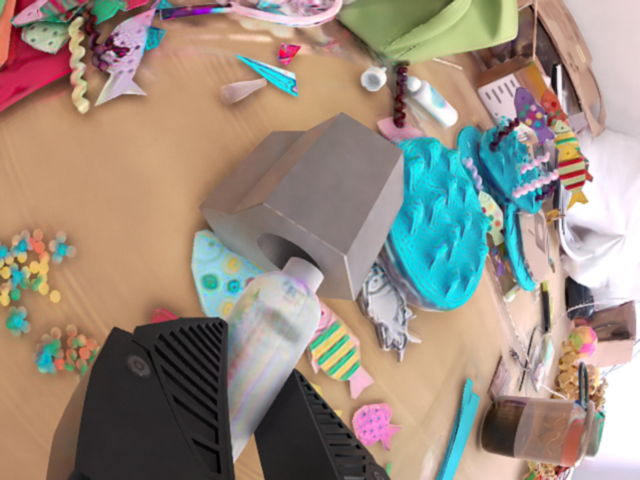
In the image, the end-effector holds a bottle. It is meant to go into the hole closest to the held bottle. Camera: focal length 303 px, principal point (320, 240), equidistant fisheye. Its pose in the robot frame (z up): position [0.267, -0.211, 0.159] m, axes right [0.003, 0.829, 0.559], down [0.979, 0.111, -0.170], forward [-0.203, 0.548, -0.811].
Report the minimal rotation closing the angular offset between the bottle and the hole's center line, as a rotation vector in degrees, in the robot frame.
[-1, -2, -1]
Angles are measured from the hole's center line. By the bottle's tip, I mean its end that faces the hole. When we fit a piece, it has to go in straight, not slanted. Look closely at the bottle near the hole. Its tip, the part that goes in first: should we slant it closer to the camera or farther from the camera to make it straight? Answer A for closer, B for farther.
B
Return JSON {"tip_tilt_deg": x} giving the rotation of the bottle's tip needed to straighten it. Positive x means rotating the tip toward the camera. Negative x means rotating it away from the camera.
{"tip_tilt_deg": -3}
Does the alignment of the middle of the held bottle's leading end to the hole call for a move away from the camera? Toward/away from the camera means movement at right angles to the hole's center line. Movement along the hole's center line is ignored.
Yes
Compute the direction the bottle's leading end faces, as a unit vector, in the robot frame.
[-0.83, 0.56, 0.05]
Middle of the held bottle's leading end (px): (306, 269)
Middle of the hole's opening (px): (288, 259)
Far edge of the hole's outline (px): (282, 270)
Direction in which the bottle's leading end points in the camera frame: [0.49, -0.76, 0.44]
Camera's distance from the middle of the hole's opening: 12.7 cm
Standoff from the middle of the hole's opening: 1.5 mm
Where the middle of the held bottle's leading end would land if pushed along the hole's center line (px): (308, 266)
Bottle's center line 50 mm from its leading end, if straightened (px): (237, 377)
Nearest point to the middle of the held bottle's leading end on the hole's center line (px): (286, 261)
